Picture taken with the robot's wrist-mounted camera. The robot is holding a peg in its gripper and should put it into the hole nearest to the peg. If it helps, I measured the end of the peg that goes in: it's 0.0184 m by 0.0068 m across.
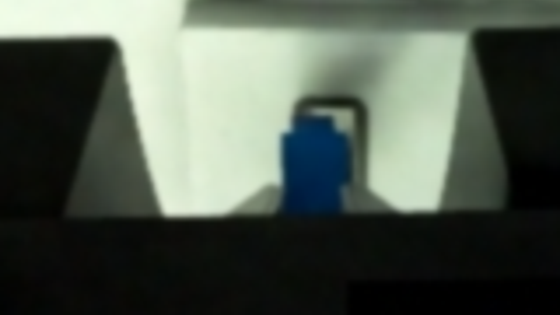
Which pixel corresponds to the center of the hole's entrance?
[330, 159]
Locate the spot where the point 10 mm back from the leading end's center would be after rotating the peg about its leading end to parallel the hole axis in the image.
[309, 214]
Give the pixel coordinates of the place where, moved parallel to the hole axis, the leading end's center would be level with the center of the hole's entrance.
[315, 144]
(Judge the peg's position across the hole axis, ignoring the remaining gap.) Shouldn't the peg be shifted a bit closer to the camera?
No
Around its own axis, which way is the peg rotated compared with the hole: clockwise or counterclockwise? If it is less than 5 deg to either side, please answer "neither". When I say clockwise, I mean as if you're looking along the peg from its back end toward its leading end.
neither
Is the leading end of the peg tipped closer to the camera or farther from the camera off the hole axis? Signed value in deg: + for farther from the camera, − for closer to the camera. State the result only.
14
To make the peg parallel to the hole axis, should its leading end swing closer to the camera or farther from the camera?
closer
